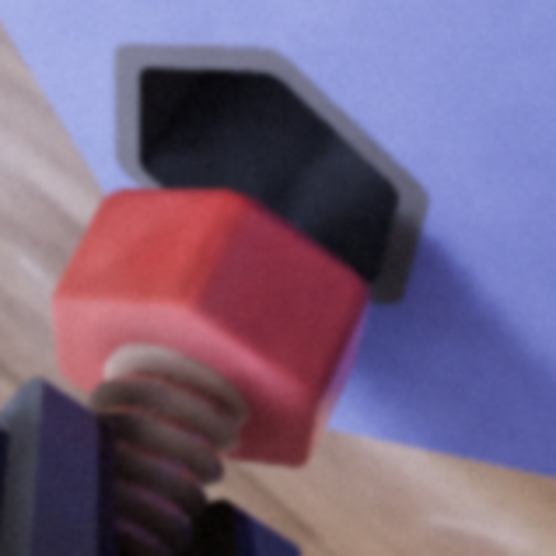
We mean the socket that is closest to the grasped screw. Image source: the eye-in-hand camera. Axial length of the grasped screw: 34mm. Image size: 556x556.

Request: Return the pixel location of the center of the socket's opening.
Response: (260, 178)

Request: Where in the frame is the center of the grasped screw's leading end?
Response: (239, 264)

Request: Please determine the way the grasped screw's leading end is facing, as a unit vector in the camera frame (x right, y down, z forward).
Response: [0.44, -0.86, 0.26]

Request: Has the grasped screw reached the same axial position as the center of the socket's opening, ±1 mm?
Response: no

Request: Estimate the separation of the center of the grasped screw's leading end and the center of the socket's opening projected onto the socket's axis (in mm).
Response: 7.7

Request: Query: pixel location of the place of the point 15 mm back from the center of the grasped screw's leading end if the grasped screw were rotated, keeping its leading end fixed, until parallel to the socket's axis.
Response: (141, 406)

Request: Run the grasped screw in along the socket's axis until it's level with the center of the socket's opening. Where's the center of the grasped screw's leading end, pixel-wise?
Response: (288, 194)

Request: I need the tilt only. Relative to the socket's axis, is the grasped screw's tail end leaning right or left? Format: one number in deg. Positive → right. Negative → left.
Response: 8

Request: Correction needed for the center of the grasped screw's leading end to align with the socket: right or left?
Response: left
